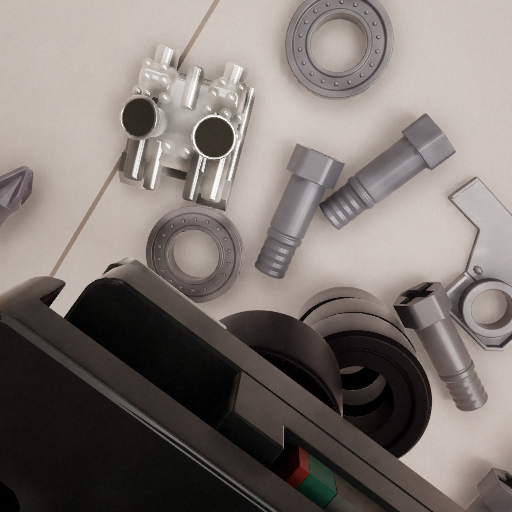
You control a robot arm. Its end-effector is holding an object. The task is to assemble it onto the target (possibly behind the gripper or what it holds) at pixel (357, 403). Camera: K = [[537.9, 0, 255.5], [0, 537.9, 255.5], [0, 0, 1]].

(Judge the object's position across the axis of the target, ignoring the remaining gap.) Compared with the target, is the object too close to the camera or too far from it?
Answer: Too close
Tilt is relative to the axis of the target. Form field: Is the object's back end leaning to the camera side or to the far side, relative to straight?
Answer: The back end leans 11° to the far side.
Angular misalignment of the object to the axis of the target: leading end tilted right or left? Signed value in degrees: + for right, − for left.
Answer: 1
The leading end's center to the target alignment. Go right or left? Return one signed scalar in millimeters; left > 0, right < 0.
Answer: -28
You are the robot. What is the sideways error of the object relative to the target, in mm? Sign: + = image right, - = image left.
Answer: -28 mm
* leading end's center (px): (264, 376)
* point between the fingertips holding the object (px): (256, 391)
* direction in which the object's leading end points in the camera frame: [0.14, -0.33, 0.93]
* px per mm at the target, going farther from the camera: 3.1
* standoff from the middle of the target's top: 7 mm
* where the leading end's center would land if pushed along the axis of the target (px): (266, 369)
